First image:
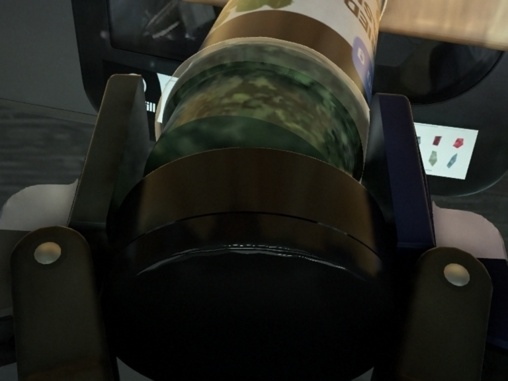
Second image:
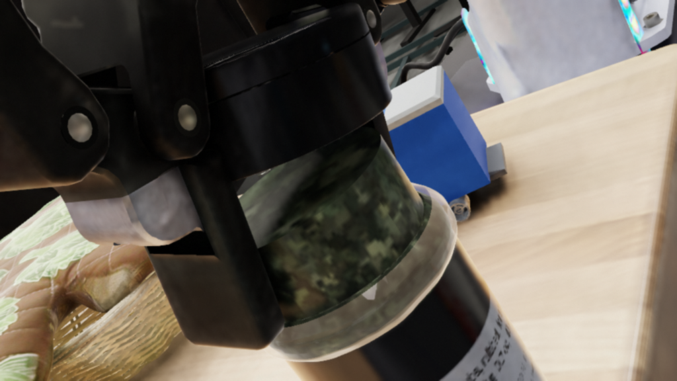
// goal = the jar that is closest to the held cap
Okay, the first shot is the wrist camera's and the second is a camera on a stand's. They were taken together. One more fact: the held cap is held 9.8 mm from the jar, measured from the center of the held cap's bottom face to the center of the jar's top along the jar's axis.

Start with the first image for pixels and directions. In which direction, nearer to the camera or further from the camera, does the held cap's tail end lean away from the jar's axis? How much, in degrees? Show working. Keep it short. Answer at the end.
Leading end at [250, 243]
10 mm back along its center line: [249, 289]
If it were straight, that would be at [238, 283]
The difference has a component of 3.5 px further from the camera
At about 3.77 px/mm, that's 3.5 / 3.77 = 0.9 mm
Its tail end leans asin(0.9 / 10) = 5° that way, so its leading end points nearer to the camera
=> 5° further

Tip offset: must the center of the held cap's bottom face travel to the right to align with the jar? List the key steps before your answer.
Leading end at [250, 243], jar at [242, 204]
Gap along the axis ≈ 9.8 mm
Pushed straight on, it lands at [260, 209]
Its miss has a component of 18.4 px to the right
Scale that way ≈ 5.05 px/mm
Offset = 18.4 / 5.05 = 3.6 mm
=> no

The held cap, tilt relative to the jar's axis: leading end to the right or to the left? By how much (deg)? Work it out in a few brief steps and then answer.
Leading end at [250, 243]
10 mm back along its center line: [249, 289]
If it were straight, that would be at [238, 283]
The difference has a component of 11.8 px to the right
At about 5.74 px/mm, that's 11.8 / 5.74 = 2.1 mm
Its tail end leans asin(2.1 / 10) = 12° that way, so its leading end points to the left
=> 12° left
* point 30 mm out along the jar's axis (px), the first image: [203, 323]
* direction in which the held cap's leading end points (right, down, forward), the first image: [0.02, -0.74, 0.68]
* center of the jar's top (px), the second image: [293, 187]
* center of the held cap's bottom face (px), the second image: [276, 139]
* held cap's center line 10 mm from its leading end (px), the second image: [257, 92]
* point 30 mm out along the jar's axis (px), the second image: [205, 63]
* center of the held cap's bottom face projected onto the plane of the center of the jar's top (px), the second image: [302, 177]
